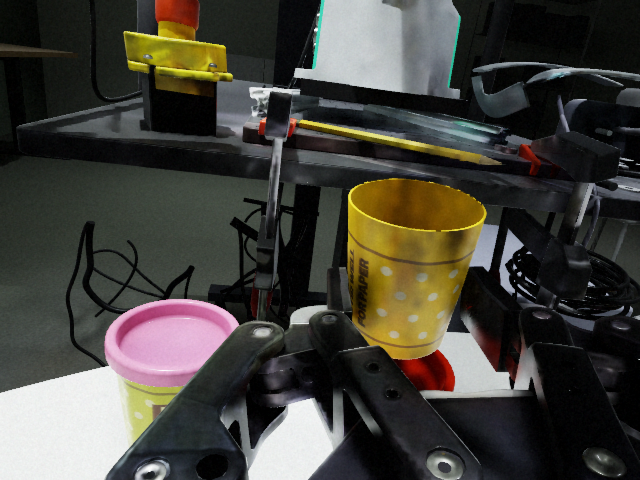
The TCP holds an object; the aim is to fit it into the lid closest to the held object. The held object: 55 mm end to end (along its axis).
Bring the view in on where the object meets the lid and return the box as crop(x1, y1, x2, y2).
crop(230, 160, 550, 480)
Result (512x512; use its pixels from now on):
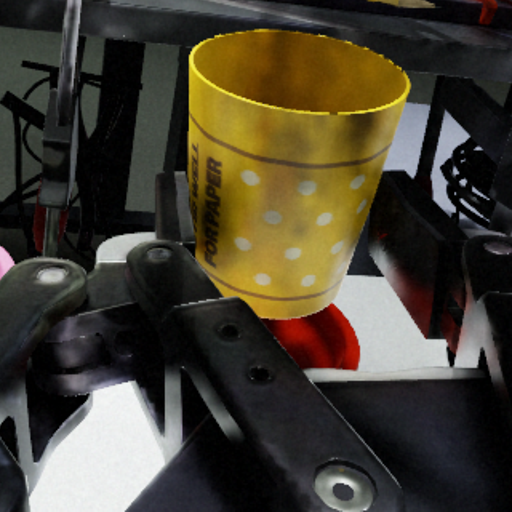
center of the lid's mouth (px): (255, 321)
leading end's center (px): (264, 271)
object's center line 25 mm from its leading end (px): (278, 186)
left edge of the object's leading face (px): (191, 254)
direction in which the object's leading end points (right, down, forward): [-0.05, 0.89, 0.46]
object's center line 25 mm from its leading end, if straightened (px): (284, 181)
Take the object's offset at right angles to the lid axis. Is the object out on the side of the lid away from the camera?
Yes
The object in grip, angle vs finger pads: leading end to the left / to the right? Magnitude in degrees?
left, 4°
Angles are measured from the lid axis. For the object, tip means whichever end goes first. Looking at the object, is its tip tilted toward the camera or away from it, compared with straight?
away
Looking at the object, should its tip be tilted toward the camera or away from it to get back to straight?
toward
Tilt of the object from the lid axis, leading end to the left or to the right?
right
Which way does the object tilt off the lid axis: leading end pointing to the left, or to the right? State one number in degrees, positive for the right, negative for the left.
2
